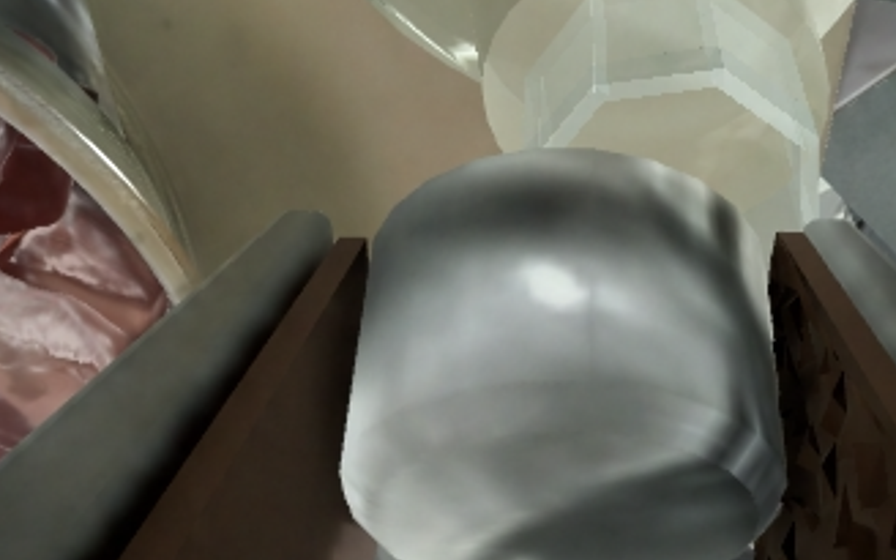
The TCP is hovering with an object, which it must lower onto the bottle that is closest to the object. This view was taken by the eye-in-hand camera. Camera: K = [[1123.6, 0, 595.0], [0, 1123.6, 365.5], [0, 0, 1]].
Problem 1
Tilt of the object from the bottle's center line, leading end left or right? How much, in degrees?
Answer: right, 2.4 deg
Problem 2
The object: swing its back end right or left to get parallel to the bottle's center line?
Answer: right
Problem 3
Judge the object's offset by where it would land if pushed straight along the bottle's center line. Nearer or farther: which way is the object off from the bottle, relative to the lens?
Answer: Farther
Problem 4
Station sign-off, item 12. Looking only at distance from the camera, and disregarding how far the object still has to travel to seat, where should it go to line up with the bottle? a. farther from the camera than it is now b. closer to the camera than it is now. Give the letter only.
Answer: b
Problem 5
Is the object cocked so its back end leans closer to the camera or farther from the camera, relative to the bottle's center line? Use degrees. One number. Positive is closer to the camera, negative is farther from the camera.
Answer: -15.0
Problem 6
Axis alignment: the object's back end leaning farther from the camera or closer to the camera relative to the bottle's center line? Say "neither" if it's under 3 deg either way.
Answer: farther
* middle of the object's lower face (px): (568, 286)
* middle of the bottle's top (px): (674, 209)
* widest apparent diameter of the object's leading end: 398 px
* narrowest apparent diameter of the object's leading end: 242 px
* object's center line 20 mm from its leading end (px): (563, 527)
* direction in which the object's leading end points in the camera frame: [0.00, -0.84, 0.55]
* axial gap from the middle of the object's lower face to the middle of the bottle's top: 6 mm
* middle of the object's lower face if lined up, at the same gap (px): (680, 257)
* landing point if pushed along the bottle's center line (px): (567, 238)
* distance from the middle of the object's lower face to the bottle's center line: 9 mm
